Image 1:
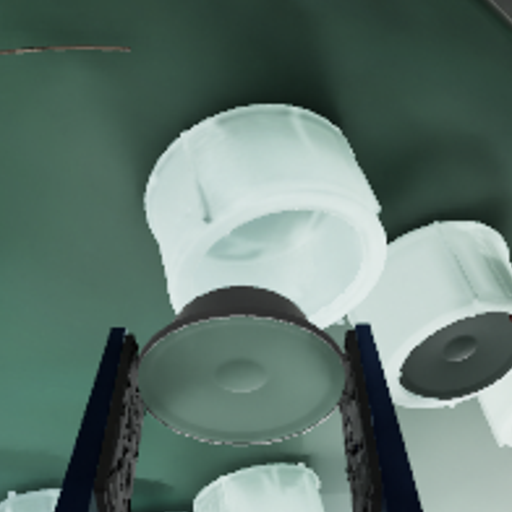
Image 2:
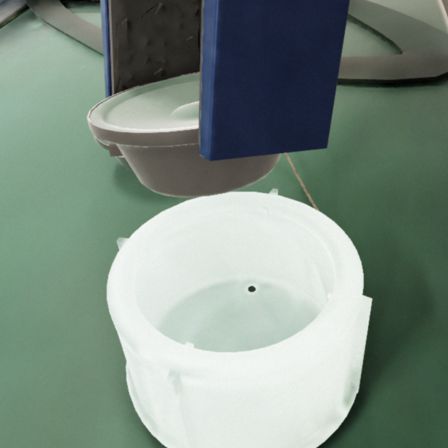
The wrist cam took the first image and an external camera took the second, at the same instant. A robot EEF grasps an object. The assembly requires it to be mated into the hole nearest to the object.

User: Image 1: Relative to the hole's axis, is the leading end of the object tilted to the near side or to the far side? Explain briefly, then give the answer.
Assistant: Leading end at (241, 327)
10 mm back along its center line: (241, 356)
If it were straight, that would be at (249, 357)
The difference has a component of 2.3 px to the near side
At about 2.32 px/mm, that's 2.3 / 2.32 = 1.0 mm
Its rear end leans asin(1.0 / 10) = 6° that way, so its leading end points to the far side
Final answer: Far side
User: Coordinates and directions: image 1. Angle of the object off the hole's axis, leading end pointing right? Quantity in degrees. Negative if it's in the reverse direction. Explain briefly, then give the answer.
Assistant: Leading end at (241, 327)
10 mm back along its center line: (241, 356)
If it were straight, that would be at (249, 357)
The difference has a component of 7.5 px left
At about 4.03 px/mm, that's 7.5 / 4.03 = 1.9 mm
Its rear end leans asin(1.9 / 10) = 11° that way, so its leading end points right
Final answer: 11
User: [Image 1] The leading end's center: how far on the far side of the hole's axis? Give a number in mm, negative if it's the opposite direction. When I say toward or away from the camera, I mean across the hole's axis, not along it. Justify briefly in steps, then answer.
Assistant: Image 1: leading end at (241, 327), hole at (281, 277)
Image 2: leading end at (209, 172), hole at (232, 266)
Let g be the gap along the axis, d the offset away from image 1's camera, and s the offset to the right in image 1
s ≈ -14.1 mm
In image 1 it looks 8.9 mm out along the axis: 0.76 g + 0.65 d + 0.03 s = 8.9
In image 2 it looks 23.7 mm out along the axis: 0.71 g - 0.43 d - 0.56 s = 23.7
Solving: g = 18.1 mm, d = -6.8 mm
Final answer: -6.8
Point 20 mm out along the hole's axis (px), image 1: (299, 332)
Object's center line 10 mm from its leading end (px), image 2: (203, 134)
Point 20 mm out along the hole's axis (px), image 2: (225, 202)
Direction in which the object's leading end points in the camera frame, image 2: [0.14, 0.88, 0.45]
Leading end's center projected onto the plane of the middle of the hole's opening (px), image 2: (216, 227)
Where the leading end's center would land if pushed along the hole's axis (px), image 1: (227, 276)
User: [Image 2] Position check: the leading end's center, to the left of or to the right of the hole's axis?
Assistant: Left
